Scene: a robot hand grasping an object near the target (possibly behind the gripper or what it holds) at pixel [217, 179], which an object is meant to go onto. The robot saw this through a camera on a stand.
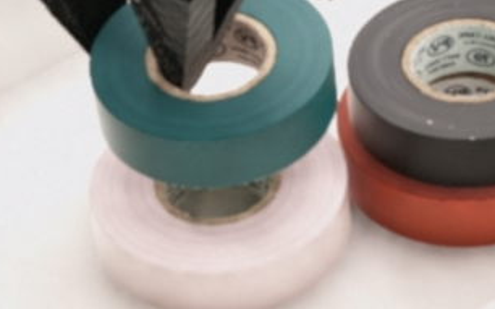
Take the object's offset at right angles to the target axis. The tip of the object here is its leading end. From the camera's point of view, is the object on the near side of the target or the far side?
The far side.
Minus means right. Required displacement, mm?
2.5 mm
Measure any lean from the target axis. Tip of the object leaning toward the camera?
No
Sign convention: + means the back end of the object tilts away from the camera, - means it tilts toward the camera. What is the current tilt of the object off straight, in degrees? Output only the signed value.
-2
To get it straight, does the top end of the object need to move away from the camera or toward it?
Away
